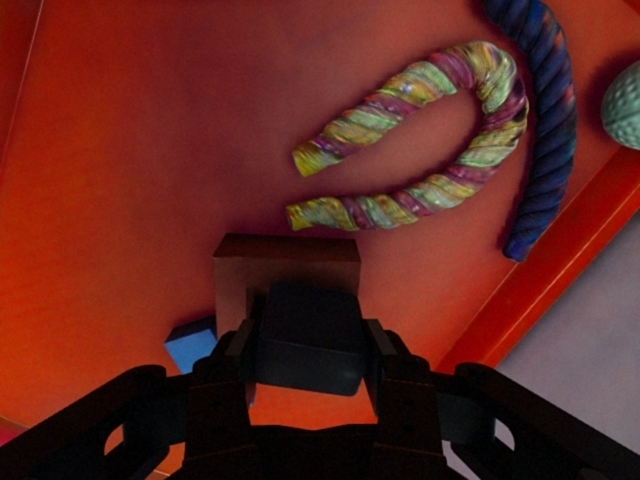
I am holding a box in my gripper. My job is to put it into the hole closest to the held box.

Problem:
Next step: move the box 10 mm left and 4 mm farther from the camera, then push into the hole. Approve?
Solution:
Not yet. Roll the box 8 degrees counterclockwise, as seen from its tail end. Then make that move, and push it straight in.
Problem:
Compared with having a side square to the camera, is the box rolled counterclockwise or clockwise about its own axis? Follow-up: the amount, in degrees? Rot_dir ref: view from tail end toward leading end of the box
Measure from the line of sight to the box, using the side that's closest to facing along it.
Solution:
11 degrees clockwise
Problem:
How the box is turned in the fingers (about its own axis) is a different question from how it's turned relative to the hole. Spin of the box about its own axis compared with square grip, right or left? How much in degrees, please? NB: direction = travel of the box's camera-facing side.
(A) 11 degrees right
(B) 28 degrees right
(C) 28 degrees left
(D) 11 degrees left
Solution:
A
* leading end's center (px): (310, 306)
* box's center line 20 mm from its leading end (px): (310, 331)
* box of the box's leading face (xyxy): [265, 279, 356, 331]
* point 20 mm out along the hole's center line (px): (286, 335)
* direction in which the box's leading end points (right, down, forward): [-0.03, -0.39, 0.92]
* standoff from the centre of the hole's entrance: 2 mm
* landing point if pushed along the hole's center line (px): (310, 303)
